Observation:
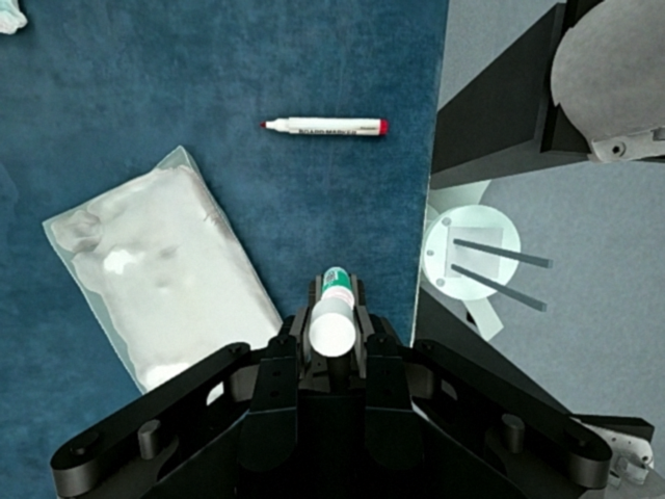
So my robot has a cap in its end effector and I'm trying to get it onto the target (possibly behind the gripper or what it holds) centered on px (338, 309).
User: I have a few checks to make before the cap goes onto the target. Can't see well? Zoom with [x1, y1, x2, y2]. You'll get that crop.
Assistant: [270, 260, 380, 370]
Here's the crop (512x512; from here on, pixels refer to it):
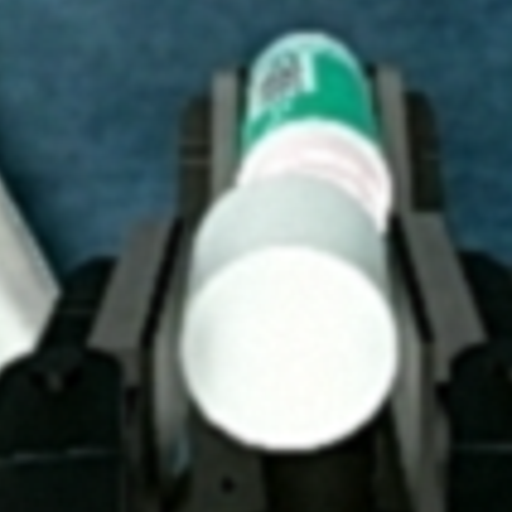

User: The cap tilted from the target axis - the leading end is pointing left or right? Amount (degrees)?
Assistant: Right, 1°

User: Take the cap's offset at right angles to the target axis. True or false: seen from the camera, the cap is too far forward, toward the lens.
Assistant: True

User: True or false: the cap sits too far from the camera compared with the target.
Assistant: False
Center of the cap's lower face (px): [289, 263]
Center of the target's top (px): [316, 229]
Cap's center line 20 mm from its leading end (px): [289, 335]
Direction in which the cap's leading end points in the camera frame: [0.00, -0.17, 0.98]
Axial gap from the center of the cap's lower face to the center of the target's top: 24 mm
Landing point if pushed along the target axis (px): [287, 201]
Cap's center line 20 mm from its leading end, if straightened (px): [291, 330]
